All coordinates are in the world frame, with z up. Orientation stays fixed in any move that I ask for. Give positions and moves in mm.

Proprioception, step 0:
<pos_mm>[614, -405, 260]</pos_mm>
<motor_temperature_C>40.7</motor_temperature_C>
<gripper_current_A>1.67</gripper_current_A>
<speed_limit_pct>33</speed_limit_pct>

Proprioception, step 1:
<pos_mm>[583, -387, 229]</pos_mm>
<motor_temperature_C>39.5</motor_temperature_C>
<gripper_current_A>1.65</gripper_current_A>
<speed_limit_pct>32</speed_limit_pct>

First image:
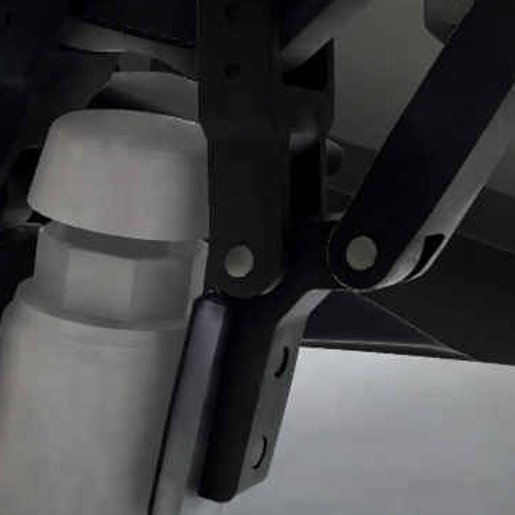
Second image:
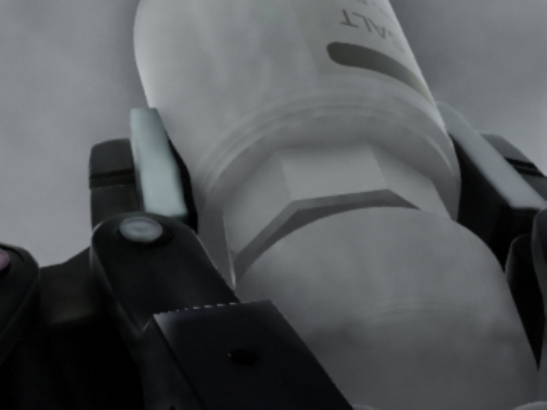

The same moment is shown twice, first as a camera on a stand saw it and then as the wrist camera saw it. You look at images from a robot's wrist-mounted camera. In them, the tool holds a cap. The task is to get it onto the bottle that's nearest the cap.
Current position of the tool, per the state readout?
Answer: [583, -387, 229]
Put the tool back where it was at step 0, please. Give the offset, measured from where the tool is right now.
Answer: [31, -18, 31]
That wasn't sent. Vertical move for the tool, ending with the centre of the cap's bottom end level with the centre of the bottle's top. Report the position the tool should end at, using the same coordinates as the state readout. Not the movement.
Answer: [583, -387, 224]
